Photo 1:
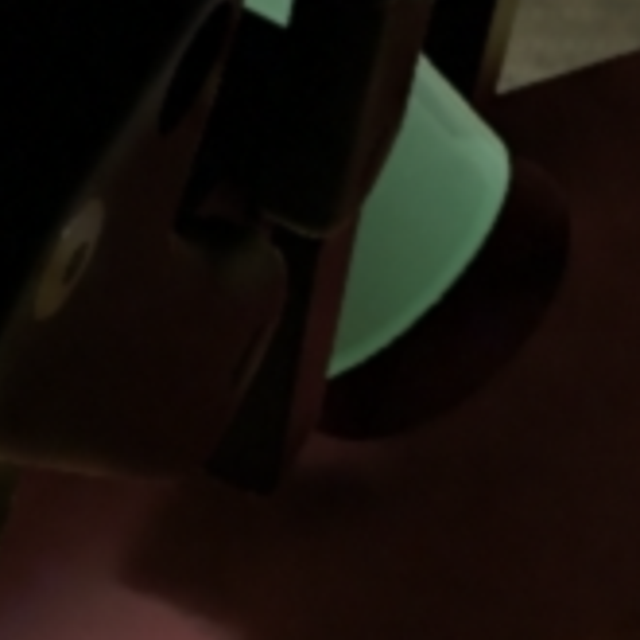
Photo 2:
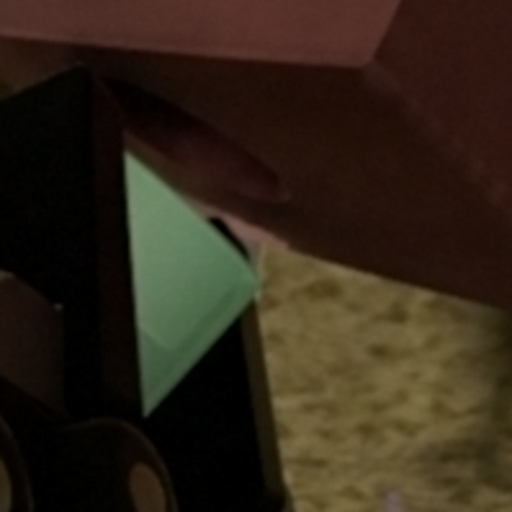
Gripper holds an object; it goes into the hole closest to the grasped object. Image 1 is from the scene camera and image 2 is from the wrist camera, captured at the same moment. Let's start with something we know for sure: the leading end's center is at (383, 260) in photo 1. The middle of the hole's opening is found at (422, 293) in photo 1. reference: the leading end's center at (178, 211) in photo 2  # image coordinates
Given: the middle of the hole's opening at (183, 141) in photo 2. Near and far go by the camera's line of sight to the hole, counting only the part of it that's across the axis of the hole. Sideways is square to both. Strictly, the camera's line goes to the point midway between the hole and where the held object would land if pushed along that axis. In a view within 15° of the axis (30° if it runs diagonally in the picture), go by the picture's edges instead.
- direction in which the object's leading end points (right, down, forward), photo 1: [0.57, 0.63, 0.53]
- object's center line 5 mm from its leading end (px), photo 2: (146, 244)
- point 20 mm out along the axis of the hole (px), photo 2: (89, 297)
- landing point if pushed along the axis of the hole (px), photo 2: (209, 156)
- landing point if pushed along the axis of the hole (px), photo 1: (438, 316)

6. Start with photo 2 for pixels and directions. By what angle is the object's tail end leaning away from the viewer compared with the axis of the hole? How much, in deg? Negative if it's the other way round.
2

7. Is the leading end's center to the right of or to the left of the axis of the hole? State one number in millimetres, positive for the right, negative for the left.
3.4

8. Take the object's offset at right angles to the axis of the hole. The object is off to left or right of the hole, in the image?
Right

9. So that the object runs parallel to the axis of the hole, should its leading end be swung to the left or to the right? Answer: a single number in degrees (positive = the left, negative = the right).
12
